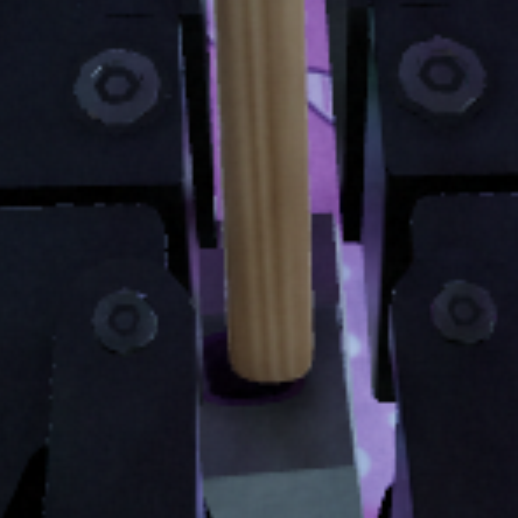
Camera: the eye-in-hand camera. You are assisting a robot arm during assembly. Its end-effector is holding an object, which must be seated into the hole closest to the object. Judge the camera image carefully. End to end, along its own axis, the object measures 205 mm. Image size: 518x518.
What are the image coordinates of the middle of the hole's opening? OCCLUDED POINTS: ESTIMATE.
(248, 366)
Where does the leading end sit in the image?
(271, 365)
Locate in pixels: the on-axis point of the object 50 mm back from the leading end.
(262, 92)
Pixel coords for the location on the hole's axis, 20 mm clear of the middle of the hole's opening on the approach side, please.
(233, 281)
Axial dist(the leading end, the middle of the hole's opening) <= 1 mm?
yes
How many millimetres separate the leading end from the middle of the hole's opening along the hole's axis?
0.5 mm
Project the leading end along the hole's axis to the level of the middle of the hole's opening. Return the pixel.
(271, 367)
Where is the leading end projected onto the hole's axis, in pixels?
(247, 364)
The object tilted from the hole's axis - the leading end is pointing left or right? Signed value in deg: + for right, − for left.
-4
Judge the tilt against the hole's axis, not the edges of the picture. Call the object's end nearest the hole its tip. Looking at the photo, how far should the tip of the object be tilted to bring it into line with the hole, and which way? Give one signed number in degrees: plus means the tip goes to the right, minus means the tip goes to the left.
4°
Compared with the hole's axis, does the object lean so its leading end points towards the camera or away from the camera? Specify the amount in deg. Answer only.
towards, 5°
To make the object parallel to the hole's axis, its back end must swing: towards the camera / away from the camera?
towards
